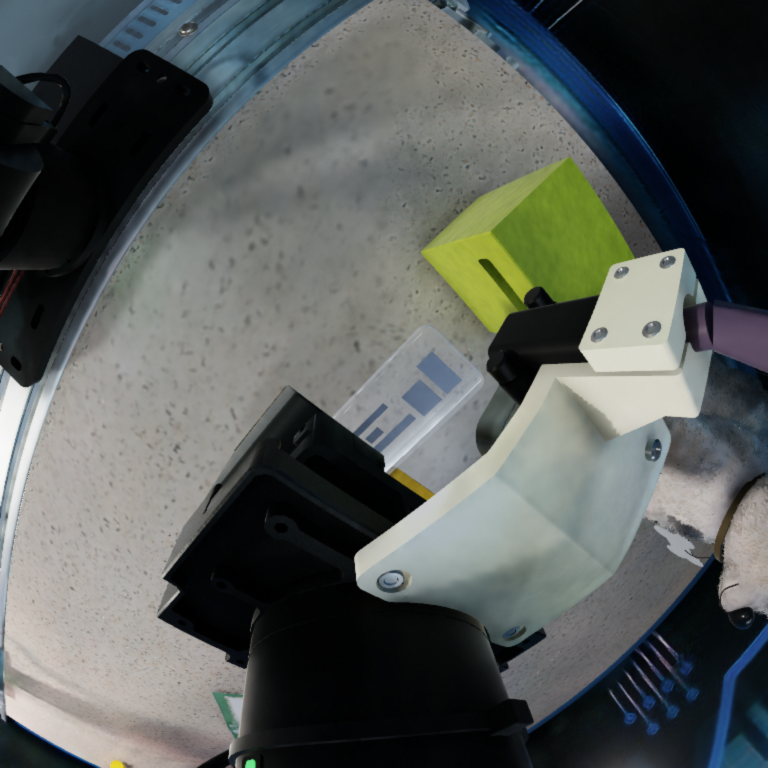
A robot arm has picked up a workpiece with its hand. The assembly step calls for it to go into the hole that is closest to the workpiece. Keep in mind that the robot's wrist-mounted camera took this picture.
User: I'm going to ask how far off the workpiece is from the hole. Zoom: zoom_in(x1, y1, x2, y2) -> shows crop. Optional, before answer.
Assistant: zoom_in(340, 180, 680, 520)
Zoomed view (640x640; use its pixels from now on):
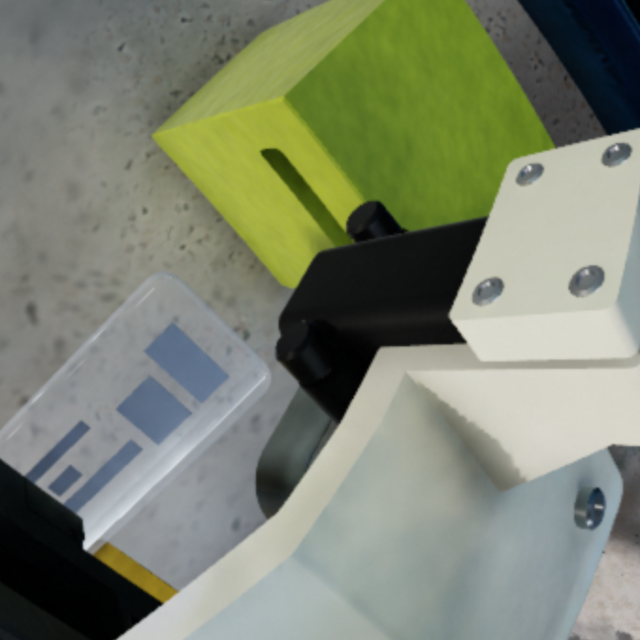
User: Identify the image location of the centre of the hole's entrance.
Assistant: [325, 220]
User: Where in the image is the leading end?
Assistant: [224, 321]
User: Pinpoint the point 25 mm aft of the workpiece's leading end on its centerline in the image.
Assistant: [143, 401]
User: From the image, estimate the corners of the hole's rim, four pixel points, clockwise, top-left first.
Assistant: [257, 150], [278, 147], [388, 290], [363, 284]
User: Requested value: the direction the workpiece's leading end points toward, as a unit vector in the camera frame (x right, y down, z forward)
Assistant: [0.68, -0.70, -0.23]
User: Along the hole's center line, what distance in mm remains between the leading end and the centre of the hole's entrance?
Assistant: 31 mm
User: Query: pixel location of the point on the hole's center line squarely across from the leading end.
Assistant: [229, 320]
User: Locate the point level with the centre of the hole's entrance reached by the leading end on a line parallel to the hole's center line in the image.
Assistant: [317, 224]
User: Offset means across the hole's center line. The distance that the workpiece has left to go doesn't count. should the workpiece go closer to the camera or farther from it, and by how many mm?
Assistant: closer to the camera, 6 mm
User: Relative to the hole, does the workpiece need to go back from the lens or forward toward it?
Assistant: Forward toward the lens, 6 mm.
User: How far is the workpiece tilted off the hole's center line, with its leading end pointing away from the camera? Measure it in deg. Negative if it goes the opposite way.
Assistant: -10
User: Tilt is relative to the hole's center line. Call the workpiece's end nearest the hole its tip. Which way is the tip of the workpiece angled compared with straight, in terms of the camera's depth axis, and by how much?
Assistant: Toward the camera, 10°
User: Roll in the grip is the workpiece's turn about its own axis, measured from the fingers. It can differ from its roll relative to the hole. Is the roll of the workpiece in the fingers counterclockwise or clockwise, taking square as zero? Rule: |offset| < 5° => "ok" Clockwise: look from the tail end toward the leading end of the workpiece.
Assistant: ok
